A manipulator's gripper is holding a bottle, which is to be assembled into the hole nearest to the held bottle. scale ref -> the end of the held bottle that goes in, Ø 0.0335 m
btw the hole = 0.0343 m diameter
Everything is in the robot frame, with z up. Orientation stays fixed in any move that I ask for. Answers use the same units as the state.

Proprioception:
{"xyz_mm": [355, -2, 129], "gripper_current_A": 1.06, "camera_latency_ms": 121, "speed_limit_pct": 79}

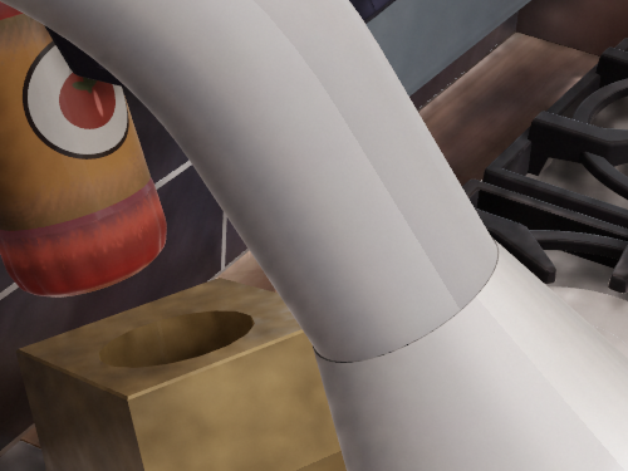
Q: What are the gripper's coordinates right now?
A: [355, -2, 129]
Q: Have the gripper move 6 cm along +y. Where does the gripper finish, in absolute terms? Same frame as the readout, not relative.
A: [355, 58, 129]
